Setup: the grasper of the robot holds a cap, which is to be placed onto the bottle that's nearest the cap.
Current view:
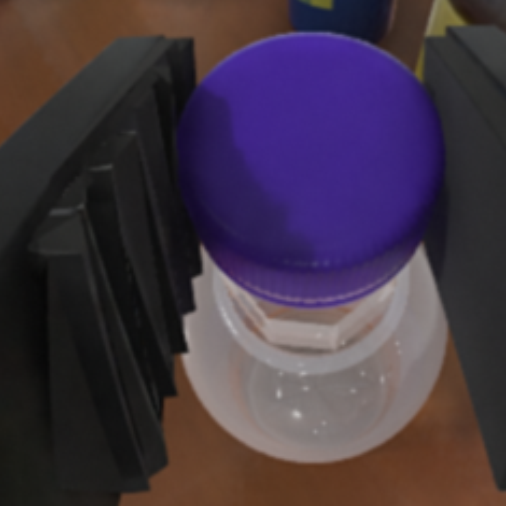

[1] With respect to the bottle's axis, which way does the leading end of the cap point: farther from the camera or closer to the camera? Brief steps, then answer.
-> If it were straight, the cap would be seen about 22° from end-on
It's seen about 25° from end-on
Its back end leans 25 - 22 = 3° farther from the camera, so its leading end points closer to the camera
=> Closer
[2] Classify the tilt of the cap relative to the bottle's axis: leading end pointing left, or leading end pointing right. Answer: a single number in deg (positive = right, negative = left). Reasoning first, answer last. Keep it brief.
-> Leading end at (311, 198)
10 mm back along its center line: (310, 162)
If it were straight, that would be at (310, 165)
The difference has a component of 0.4 px right
At about 8.75 px/mm, that's 0.4 / 8.75 = 0.0 mm
Its back end leans asin(0.0 / 10) = 0° that way
=> 0
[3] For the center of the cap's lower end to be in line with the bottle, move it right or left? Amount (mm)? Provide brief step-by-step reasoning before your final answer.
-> Leading end at (311, 198), bottle at (309, 247)
Gap along the axis ≈ 4.9 mm
Pushed straight on, it lands at (311, 212)
Its miss has a component of 3.3 px right
Scale that way ≈ 7.47 px/mm
Offset = 3.3 / 7.47 = 0.4 mm
=> 0.4 mm left
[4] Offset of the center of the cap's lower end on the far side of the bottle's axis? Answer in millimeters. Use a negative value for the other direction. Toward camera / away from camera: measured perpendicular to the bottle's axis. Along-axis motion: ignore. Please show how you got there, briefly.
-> Leading end at (311, 198), bottle at (309, 247)
Gap along the axis ≈ 4.9 mm
Pushed straight on, it lands at (311, 212)
Its miss has a component of 35.4 px farther from the camera
Scale that way ≈ 7.02 px/mm
Offset = 35.4 / 7.02 = 5.0 mm
=> 5.0
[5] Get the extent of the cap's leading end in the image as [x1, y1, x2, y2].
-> [196, 101, 425, 311]
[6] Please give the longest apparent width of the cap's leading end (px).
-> 230
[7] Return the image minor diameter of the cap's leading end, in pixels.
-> 208
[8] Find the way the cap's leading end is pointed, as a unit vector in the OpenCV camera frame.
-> [-0.01, 0.53, 0.85]
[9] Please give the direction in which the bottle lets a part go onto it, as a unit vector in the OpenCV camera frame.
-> [-0.01, 0.49, 0.87]
